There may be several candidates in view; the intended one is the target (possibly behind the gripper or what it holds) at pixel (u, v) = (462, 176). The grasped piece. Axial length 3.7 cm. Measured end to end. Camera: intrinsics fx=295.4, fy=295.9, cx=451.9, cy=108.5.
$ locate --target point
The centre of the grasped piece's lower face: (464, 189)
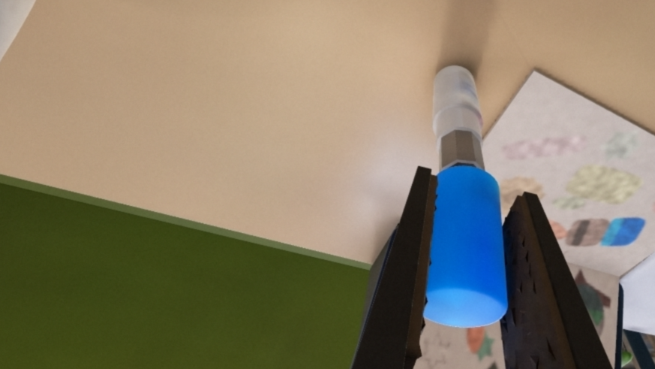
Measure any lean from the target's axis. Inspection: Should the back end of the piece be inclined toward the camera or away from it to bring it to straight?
The back end should be inclined 2° toward the camera.
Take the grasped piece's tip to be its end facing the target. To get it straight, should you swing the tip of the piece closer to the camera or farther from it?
farther
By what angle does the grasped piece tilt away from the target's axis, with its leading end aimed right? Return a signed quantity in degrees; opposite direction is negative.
6
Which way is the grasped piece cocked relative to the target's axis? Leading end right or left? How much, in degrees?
6° right
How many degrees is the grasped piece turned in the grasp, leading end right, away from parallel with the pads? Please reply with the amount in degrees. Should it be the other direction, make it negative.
0
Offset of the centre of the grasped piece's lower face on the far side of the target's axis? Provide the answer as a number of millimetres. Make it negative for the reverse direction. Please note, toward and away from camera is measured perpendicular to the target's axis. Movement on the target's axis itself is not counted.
-7
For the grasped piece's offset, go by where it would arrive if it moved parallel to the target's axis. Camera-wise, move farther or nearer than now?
Farther
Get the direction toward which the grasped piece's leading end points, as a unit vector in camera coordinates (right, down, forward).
[0.07, -0.57, 0.82]
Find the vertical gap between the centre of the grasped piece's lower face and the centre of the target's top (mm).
13
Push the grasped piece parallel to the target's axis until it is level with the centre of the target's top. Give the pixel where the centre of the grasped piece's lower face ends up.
(462, 163)
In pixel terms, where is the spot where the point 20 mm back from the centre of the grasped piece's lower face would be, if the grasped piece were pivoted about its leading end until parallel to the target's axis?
(469, 242)
